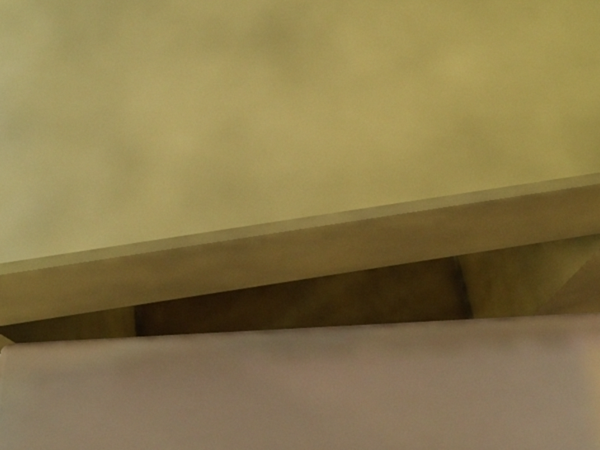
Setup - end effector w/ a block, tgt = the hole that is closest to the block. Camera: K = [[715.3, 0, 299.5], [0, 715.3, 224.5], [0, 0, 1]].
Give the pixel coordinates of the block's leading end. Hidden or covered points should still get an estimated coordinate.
(310, 384)
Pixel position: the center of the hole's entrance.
(312, 351)
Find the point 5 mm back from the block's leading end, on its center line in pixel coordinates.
(312, 423)
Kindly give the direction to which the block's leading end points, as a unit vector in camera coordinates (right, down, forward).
[-0.05, -0.92, 0.39]
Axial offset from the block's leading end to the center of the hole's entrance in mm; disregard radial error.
5 mm
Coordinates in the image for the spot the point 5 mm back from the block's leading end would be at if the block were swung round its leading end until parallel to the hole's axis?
(316, 423)
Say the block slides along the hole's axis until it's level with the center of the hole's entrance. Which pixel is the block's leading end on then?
(304, 350)
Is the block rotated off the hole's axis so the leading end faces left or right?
Right
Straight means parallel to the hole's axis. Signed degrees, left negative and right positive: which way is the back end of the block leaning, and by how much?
-6°
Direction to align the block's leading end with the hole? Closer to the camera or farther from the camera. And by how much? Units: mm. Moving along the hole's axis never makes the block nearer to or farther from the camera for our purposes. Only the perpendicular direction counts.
Farther, 2 mm
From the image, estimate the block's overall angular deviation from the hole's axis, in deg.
6°
